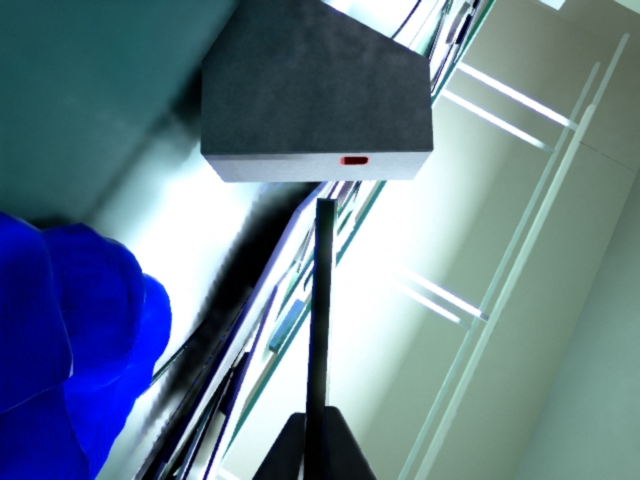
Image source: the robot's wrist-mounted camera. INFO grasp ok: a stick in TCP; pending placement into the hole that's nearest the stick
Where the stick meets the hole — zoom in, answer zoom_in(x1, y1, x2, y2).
zoom_in(190, 140, 420, 370)
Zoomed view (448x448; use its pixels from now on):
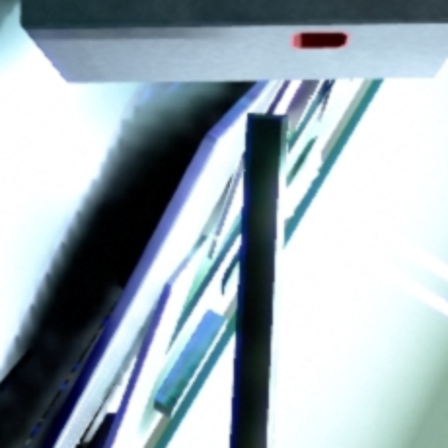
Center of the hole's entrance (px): [320, 40]
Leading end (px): [268, 116]
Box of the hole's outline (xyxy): [293, 32, 347, 48]
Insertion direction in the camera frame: [-0.01, -0.99, 0.14]
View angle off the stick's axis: 77 deg
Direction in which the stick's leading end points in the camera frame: [0.05, -0.99, 0.14]
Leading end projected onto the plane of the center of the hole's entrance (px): [266, 31]
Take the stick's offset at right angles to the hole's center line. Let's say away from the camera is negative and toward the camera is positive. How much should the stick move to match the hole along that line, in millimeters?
-4.3 mm
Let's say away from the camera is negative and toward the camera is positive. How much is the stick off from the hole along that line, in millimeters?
+4.3 mm
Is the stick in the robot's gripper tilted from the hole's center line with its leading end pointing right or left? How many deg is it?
Right, 4 deg
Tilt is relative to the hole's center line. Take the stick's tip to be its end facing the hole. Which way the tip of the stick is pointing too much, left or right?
It points too much to the right.
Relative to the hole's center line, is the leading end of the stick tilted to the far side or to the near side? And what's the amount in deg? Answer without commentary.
0 deg
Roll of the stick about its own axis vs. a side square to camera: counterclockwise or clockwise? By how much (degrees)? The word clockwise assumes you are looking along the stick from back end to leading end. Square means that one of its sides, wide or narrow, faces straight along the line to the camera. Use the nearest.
Counterclockwise, 2 deg
